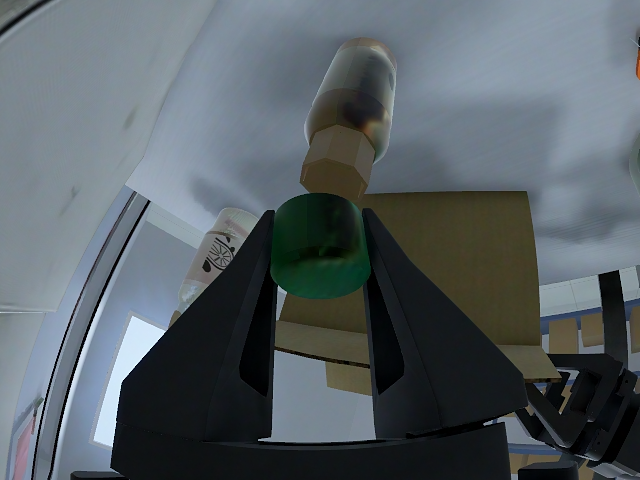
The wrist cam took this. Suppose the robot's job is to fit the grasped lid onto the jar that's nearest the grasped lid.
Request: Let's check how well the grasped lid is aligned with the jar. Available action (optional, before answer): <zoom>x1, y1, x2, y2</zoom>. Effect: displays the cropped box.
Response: <zoom>230, 140, 410, 320</zoom>
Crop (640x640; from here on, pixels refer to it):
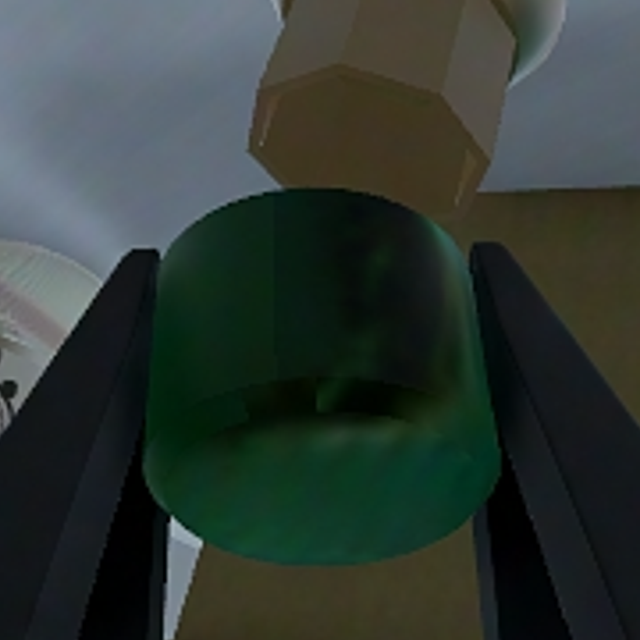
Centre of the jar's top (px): (364, 157)
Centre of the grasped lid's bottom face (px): (314, 298)
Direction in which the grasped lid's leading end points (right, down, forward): [-0.02, -0.80, 0.60]
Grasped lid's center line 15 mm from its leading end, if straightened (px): (274, 430)
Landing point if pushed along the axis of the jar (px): (350, 177)
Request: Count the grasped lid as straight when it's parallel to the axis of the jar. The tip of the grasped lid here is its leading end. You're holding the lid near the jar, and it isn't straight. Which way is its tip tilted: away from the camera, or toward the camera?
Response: away
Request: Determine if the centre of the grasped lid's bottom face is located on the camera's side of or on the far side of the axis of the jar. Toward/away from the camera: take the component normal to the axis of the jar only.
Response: Far side
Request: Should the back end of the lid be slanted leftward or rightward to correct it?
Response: It should be slanted leftward.
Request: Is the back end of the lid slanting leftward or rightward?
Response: It slants rightward.
